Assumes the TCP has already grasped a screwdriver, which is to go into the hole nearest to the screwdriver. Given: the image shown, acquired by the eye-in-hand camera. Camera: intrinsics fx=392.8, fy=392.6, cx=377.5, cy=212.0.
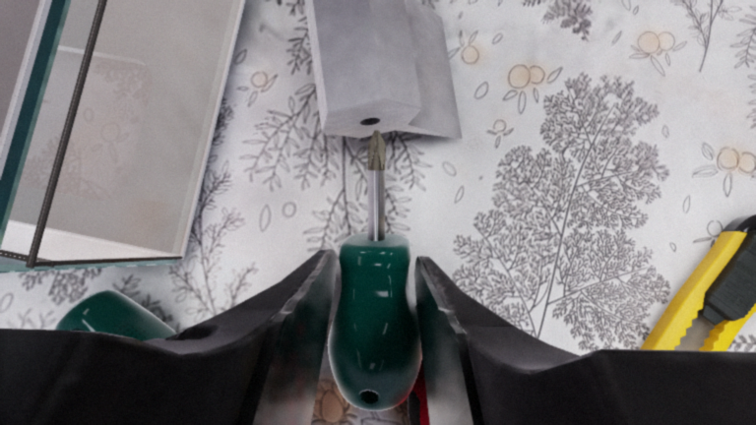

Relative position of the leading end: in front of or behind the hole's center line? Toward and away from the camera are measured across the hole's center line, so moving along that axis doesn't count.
in front

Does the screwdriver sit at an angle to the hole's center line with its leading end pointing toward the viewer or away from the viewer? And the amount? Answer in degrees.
toward, 16.1°

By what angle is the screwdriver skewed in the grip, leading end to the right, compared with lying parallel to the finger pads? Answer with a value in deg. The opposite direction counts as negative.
-0.6
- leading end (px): (376, 130)
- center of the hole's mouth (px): (370, 121)
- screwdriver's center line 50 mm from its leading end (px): (375, 272)
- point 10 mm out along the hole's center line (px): (374, 149)
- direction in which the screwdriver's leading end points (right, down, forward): [0.01, -0.98, -0.18]
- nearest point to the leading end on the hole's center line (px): (371, 134)
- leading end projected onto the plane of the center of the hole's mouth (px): (375, 117)
